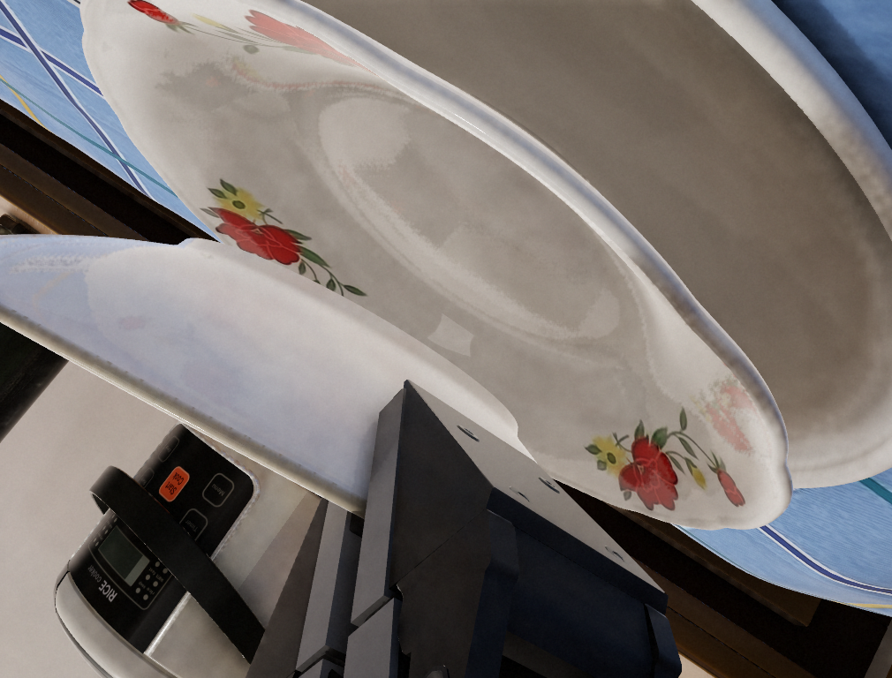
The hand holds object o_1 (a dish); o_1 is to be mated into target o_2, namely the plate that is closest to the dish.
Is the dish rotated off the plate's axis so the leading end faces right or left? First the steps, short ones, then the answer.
Leading end at (351, 345)
30 mm back along its center line: (290, 450)
If it were straight, that would be at (277, 442)
The difference has a component of 15.1 px right
At about 4.12 px/mm, that's 15.1 / 4.12 = 3.7 mm
Its rear end leans asin(3.7 / 30) = 7° that way, so its leading end points left
Answer: Left

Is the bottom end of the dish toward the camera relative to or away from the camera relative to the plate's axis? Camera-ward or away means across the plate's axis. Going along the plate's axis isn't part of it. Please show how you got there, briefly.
Leading end at (351, 345), plate at (409, 313)
Gap along the axis ≈ 11.6 mm
Pushed straight in, it lands at (377, 310)
Its miss has a component of 16.0 px away from the camera
Scale that way ≈ 1.0 px/mm
Offset = 16.0 / 1.0 = 16.0 mm
Answer: Away

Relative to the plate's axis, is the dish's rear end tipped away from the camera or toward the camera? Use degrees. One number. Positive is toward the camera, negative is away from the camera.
-1

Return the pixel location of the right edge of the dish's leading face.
(510, 435)

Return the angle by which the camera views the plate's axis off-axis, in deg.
75 degrees

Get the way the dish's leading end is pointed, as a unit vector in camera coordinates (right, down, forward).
[0.46, -0.86, 0.23]
